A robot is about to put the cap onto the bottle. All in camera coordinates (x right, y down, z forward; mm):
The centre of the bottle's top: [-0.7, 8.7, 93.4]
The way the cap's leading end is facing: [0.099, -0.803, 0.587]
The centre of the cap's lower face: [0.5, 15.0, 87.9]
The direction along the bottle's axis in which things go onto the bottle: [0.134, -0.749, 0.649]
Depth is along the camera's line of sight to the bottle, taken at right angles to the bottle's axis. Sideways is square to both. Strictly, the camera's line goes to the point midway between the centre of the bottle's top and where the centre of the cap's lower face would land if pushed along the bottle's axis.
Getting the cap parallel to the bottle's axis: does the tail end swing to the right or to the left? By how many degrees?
Left, 2°

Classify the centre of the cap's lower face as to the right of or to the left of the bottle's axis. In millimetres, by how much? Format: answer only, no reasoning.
Right, 2 mm

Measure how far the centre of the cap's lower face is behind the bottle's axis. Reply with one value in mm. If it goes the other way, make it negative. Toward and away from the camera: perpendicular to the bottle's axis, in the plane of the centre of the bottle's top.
0

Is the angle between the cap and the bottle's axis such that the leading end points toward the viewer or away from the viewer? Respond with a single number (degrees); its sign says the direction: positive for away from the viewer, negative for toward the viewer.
-5
